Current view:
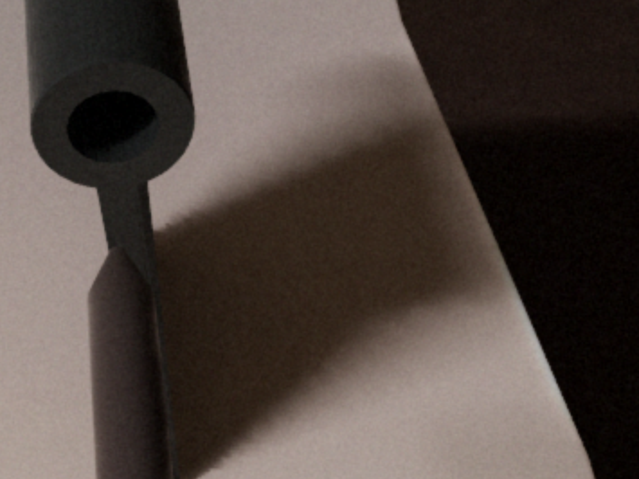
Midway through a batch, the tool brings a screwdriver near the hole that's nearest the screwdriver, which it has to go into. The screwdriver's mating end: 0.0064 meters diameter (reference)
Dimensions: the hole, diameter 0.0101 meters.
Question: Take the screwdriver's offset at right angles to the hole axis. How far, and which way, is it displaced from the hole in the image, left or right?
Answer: 0.8 mm left
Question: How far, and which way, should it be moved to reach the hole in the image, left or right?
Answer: 0.8 mm right
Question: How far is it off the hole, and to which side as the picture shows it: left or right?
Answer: 0.8 mm to the left
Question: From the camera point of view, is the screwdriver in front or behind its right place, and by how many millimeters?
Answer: In front, 4.1 mm
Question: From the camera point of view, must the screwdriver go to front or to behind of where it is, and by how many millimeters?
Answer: To behind, 4.1 mm
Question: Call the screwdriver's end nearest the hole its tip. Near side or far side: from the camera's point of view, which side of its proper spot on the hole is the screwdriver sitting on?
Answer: Near side
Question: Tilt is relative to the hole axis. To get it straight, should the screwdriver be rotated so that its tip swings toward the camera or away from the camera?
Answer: Toward the camera
